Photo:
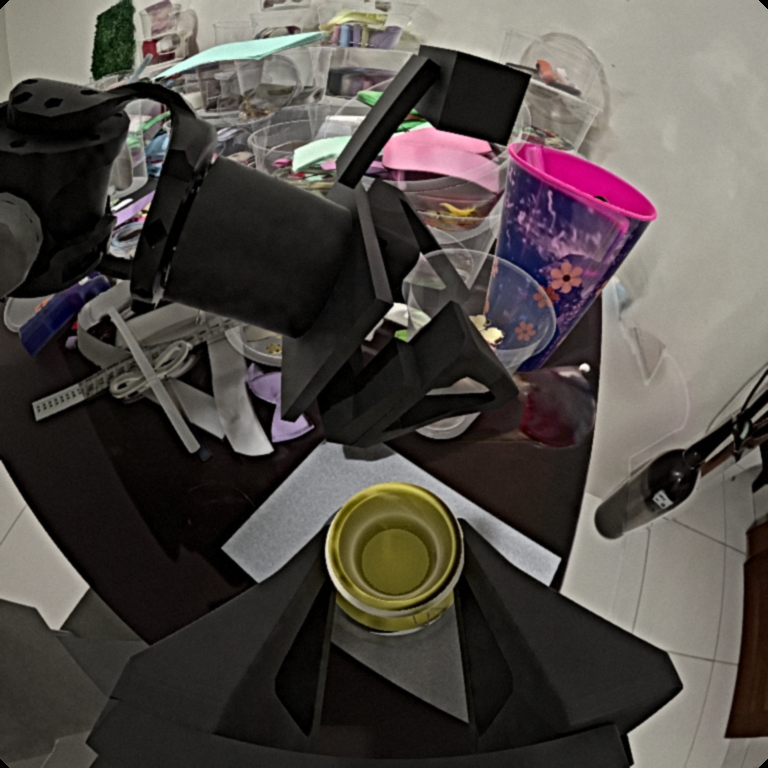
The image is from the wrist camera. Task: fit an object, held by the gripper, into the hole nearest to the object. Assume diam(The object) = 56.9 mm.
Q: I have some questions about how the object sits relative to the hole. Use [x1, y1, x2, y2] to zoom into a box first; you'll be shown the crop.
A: [260, 410, 540, 690]
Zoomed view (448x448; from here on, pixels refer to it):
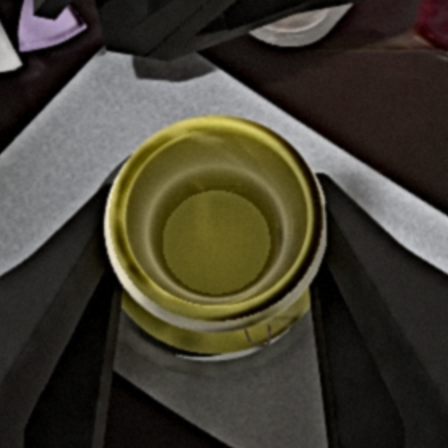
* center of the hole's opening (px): (211, 250)
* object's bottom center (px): (216, 243)
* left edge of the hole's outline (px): (96, 245)
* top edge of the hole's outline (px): (210, 145)
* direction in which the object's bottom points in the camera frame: [0.04, 0.52, 0.85]
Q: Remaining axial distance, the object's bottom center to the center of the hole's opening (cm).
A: Unclear from nearly end-on: roughly 0.00 to 1.40 cm. A side view would settle it.
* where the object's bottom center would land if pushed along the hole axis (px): (213, 246)
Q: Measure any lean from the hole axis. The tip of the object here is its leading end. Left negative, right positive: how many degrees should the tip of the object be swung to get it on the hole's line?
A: -8.6°
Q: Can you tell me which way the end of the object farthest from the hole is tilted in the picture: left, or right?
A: Left
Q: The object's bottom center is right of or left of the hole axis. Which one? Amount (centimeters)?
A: right, 0.05 cm
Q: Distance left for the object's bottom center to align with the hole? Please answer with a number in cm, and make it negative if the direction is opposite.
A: +0.05
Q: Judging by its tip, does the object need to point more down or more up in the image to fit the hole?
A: down
